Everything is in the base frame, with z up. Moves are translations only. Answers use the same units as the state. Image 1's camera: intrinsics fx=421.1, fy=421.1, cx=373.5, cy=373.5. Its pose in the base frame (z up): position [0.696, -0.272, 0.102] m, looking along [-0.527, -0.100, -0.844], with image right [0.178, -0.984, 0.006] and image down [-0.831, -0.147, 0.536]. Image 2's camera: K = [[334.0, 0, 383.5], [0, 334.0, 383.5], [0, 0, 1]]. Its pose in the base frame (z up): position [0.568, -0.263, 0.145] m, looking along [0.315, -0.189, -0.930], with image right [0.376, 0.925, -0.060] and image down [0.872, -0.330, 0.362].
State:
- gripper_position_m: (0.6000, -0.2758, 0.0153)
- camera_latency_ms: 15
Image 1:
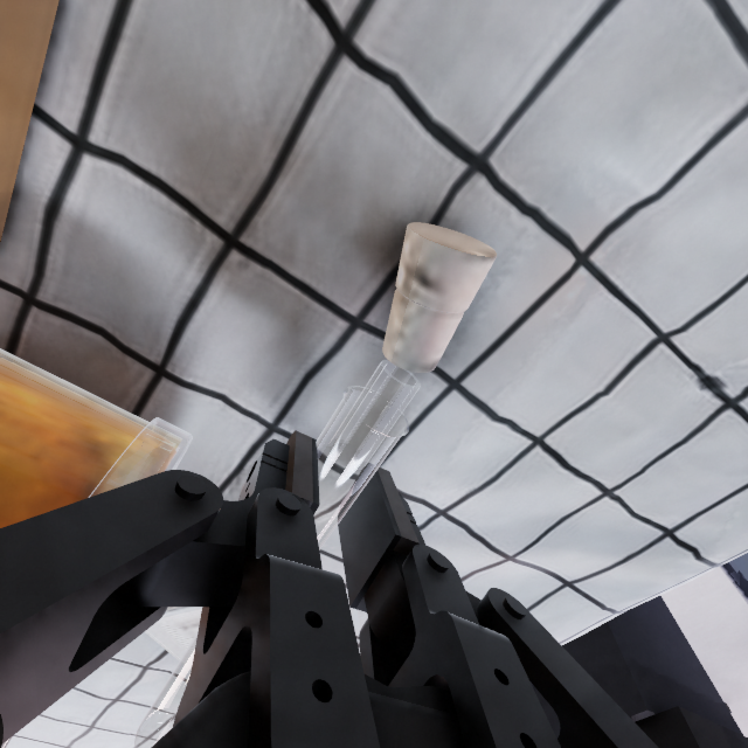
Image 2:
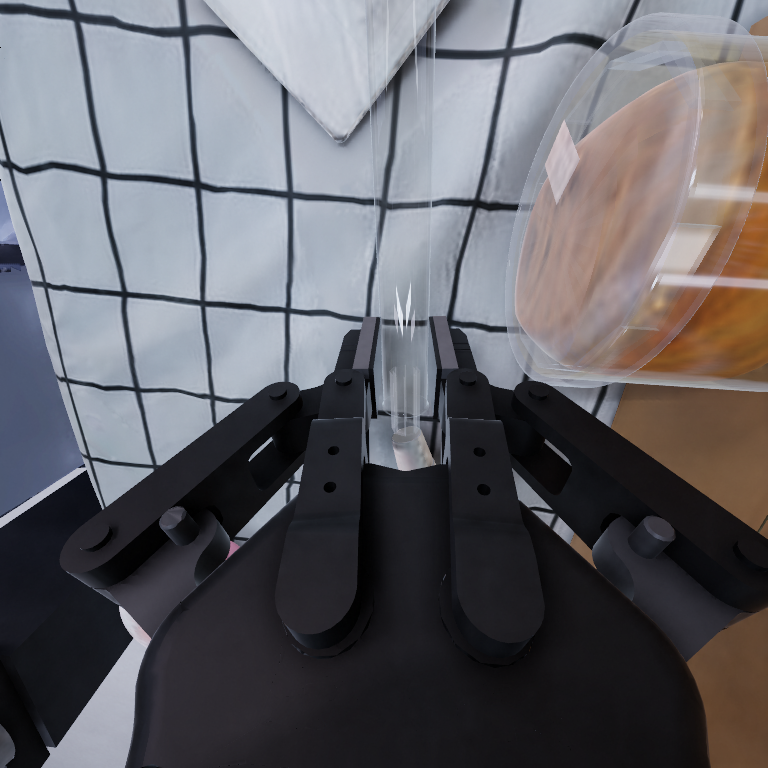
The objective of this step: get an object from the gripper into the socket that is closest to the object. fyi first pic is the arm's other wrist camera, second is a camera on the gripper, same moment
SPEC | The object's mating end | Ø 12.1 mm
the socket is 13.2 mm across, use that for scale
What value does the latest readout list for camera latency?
15 ms
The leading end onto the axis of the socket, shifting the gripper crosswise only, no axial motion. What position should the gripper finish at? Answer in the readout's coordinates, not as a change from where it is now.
(0.5999, -0.2768, 0.0135)
